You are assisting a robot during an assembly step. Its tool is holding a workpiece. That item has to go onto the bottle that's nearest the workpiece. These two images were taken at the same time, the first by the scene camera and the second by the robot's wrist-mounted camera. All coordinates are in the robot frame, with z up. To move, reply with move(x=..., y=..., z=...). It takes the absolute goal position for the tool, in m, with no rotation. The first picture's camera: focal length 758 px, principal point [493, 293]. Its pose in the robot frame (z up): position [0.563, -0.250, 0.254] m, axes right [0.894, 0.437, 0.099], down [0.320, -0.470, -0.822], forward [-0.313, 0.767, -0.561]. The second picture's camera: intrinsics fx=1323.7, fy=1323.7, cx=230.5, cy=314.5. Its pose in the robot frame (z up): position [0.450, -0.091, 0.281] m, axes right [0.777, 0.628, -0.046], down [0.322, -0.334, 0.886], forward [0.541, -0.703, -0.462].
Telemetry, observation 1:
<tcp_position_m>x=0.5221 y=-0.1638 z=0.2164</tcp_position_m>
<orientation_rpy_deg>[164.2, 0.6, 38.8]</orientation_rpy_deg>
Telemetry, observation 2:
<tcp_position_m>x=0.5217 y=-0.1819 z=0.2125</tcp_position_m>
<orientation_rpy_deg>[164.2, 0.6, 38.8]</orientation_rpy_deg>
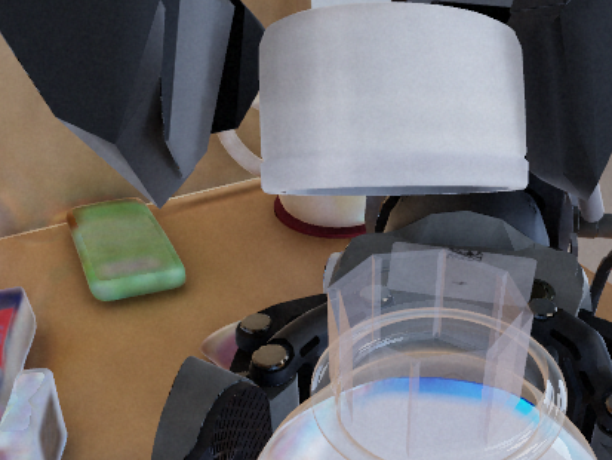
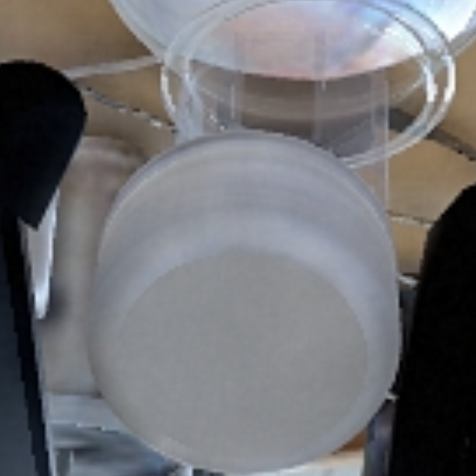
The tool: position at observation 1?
x=0.5221 y=-0.1638 z=0.2164
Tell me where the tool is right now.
x=0.5217 y=-0.1819 z=0.2125
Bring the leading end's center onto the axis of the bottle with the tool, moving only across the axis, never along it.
move(x=0.5280, y=-0.1842, z=0.2125)
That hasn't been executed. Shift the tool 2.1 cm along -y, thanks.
move(x=0.5217, y=-0.2029, z=0.2125)
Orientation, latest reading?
[164.2, 0.6, 38.8]
